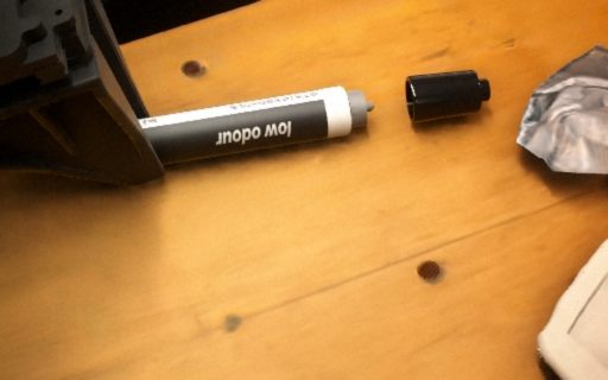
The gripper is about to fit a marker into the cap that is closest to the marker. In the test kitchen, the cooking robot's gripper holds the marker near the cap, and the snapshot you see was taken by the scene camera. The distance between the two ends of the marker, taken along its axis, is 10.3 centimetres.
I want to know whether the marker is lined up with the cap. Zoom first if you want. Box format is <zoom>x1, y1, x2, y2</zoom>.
<zoom>220, 0, 450, 230</zoom>
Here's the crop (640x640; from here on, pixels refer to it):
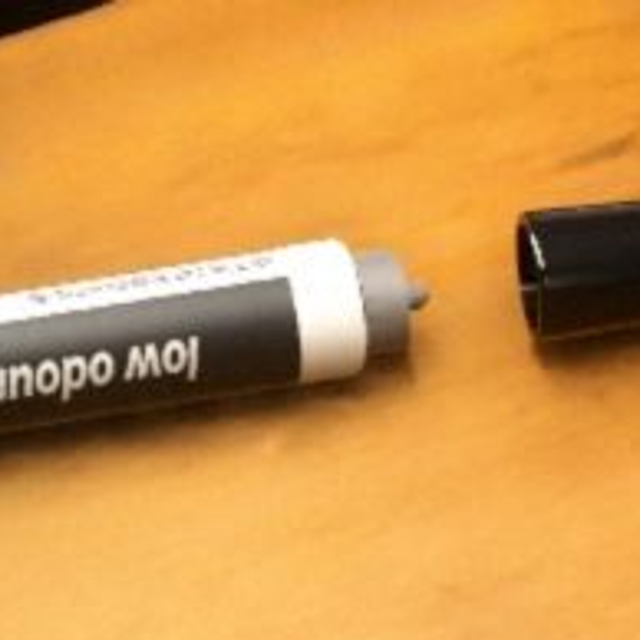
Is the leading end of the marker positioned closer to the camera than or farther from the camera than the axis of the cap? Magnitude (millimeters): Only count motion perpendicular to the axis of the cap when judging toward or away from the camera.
Unclear from this view: probably between 4 mm closer and 7 mm farther. I'd look again from closer, or from another side.
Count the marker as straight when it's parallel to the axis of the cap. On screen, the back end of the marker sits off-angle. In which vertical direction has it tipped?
Down
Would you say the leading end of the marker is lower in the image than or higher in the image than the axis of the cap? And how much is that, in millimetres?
Lower, 1 mm
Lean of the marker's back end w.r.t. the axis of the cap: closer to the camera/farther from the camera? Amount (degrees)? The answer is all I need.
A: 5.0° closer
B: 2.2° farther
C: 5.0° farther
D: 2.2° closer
A
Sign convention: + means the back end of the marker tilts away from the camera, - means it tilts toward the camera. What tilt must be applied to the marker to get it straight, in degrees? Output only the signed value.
+5.0
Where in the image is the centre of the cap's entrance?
(528, 276)
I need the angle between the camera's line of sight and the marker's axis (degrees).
77.3°
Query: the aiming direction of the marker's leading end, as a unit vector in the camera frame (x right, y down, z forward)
[0.97, -0.17, 0.16]
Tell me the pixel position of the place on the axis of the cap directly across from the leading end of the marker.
(429, 289)
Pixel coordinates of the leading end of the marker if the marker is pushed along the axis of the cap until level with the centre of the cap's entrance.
(526, 281)
